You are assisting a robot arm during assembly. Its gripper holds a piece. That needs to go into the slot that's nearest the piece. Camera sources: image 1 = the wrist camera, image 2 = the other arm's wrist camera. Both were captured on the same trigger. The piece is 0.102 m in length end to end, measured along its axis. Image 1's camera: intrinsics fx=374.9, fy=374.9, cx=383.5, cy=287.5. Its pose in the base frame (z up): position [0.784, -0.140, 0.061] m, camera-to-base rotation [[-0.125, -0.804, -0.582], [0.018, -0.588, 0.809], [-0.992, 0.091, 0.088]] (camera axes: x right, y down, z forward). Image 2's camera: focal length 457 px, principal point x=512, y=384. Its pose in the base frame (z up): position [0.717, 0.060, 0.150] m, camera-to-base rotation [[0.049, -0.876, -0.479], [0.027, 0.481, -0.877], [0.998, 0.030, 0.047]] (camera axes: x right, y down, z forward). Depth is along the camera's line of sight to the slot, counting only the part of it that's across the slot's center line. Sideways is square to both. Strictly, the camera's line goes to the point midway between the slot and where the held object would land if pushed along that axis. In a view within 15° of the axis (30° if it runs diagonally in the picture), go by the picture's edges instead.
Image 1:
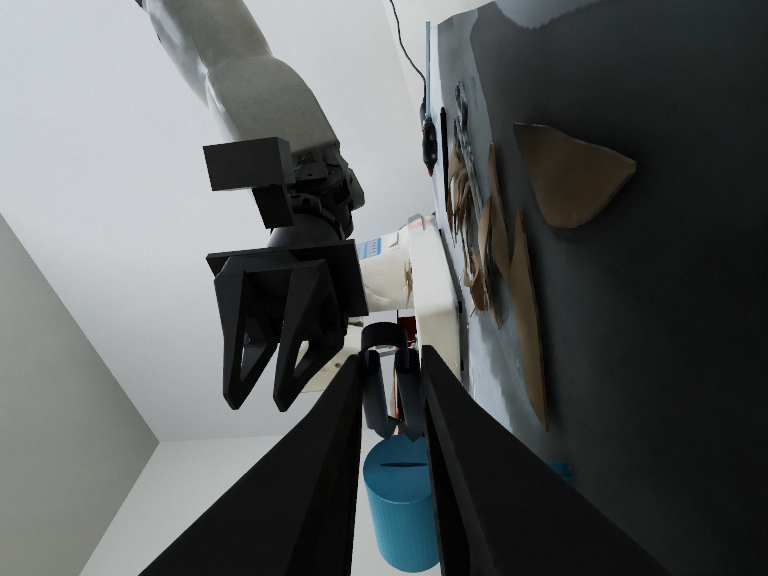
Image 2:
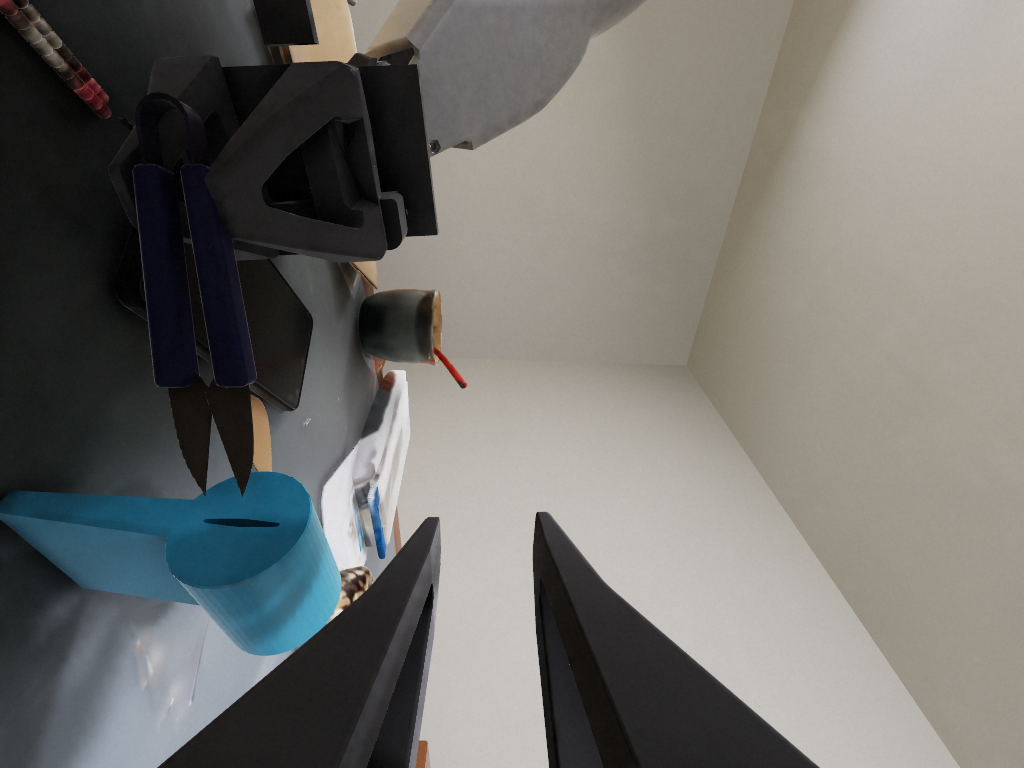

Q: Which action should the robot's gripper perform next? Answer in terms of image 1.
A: Tilt the piece's back end 30 degrees farther from the camera, pivoting on its leading end. Shift the piece 0.7 mm closer to the camera. Then guide it straight in.
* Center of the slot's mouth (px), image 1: x=403, y=464
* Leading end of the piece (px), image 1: x=400, y=441
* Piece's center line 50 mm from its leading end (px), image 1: x=394, y=404
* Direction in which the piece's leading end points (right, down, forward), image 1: [0.08, 0.60, 0.80]
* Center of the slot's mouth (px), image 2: x=241, y=522
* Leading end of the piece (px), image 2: x=223, y=496
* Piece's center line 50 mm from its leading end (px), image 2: x=198, y=318
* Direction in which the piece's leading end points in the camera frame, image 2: [0.01, 0.98, 0.20]
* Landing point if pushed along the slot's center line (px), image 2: x=240, y=524
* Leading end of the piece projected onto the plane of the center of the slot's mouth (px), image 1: x=403, y=463
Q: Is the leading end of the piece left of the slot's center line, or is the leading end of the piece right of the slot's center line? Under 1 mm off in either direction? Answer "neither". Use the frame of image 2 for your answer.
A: neither
